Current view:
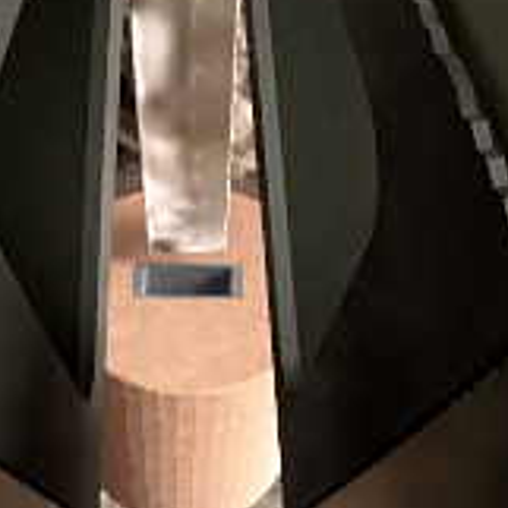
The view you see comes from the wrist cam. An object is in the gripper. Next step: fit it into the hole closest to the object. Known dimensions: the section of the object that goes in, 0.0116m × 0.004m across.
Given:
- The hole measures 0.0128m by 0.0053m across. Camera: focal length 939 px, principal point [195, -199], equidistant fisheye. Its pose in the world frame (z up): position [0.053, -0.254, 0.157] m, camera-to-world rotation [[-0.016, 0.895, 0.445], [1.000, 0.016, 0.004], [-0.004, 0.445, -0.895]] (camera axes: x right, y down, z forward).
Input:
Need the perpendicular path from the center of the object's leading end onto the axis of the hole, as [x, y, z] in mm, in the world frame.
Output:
[0.0, 0.2, 1.7]
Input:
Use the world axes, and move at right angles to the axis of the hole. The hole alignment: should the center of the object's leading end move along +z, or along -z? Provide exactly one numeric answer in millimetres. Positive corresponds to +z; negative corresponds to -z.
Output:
2
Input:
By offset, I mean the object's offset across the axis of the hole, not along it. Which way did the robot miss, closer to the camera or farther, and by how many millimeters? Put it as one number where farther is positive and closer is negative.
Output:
+2 mm
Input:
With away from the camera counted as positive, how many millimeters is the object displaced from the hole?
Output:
2 mm
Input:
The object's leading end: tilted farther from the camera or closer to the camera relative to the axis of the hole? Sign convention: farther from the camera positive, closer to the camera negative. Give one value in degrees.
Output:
-0.3
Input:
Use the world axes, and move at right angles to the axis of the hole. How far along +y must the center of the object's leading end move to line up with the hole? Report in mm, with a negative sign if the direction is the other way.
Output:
0
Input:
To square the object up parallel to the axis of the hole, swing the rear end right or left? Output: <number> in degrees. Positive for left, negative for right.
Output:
-1.1
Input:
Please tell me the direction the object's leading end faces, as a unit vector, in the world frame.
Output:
[1.00, 0.02, 0.01]
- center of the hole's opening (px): [187, 280]
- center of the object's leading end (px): [186, 243]
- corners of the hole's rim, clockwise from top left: [143, 265], [232, 266], [233, 295], [141, 294]
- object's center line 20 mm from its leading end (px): [185, 149]
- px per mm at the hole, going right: 7.0
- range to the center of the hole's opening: 14.0 cm
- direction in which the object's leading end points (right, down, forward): [0.00, 0.90, 0.44]
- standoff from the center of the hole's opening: 7 mm
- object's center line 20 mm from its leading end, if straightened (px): [188, 150]
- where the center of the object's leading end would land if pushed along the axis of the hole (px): [186, 271]
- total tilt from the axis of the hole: 1.2°
